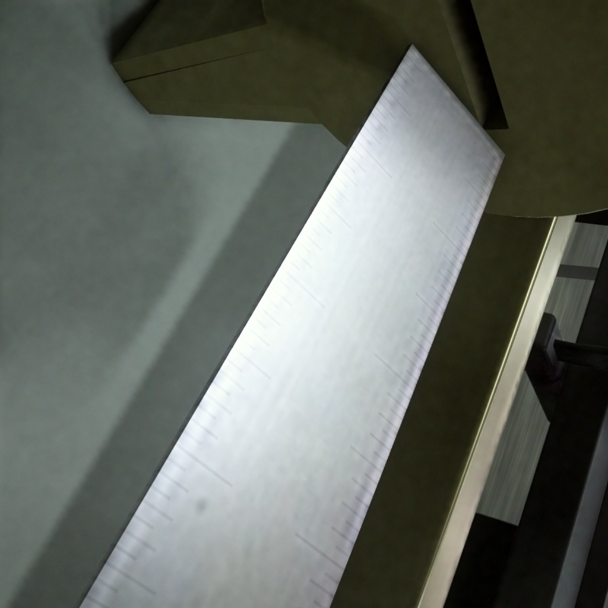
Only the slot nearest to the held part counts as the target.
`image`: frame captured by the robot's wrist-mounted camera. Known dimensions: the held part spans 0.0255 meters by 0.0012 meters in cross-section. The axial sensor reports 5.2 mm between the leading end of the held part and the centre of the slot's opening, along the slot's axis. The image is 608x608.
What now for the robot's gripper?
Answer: Swing the held part's back end 10° away from the camera, pivoting on its leading end. Turn it 25° clockwise, as seen from its back end. Move the held part 4 mm toward the camera. Then slide it straight in.
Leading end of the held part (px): (458, 102)
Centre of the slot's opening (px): (474, 63)
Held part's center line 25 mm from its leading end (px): (411, 199)
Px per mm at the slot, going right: 6.1
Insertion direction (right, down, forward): [0.42, -0.82, 0.40]
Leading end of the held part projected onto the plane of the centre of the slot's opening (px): (468, 80)
